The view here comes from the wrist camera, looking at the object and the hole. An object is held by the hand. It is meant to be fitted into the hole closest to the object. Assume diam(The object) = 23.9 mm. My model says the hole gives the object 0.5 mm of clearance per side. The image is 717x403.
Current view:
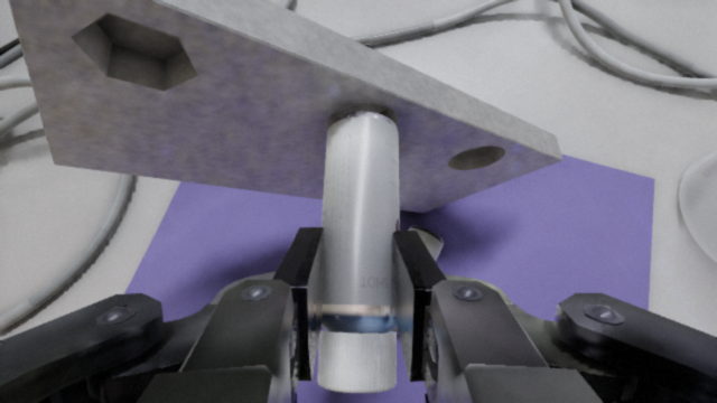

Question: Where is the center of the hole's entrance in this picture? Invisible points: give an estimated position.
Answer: [361, 124]

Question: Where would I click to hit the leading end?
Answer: [362, 128]

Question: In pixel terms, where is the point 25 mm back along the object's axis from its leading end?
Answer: [361, 198]

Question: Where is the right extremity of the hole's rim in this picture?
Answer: [398, 120]

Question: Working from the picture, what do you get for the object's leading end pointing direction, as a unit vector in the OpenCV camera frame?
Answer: [0.03, -0.95, 0.31]

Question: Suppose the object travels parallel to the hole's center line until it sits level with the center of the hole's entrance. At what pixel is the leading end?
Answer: [362, 123]

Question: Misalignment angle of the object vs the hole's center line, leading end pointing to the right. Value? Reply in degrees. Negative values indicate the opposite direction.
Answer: 6.5

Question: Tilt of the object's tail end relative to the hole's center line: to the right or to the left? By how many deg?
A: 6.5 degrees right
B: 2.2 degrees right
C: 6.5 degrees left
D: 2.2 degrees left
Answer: C

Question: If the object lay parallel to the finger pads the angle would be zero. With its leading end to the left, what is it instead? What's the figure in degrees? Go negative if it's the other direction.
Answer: -2.0
